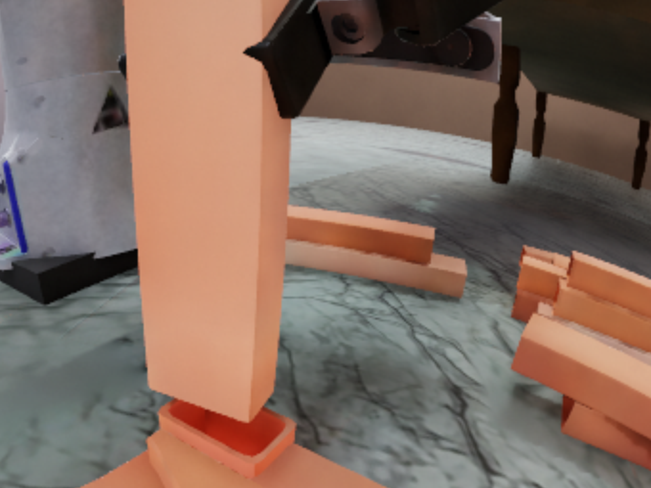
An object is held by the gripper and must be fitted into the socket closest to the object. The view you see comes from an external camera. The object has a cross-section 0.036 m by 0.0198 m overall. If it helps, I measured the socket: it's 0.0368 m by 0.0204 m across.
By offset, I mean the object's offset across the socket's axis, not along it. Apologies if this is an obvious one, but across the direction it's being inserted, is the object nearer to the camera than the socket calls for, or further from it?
further
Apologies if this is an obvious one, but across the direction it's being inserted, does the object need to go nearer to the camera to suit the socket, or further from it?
nearer
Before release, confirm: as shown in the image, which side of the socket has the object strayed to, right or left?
Left
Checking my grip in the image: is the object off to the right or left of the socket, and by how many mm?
Left, 4.4 mm
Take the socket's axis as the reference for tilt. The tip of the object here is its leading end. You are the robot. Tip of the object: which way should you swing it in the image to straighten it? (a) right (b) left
a
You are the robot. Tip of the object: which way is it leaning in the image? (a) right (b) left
b
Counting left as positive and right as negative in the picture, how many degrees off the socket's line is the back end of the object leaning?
-2°
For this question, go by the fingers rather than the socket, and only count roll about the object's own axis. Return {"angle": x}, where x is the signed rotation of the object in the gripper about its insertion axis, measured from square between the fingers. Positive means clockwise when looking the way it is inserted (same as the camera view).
{"angle": -8}
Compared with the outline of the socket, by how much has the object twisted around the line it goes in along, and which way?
Anticlockwise, 11°.
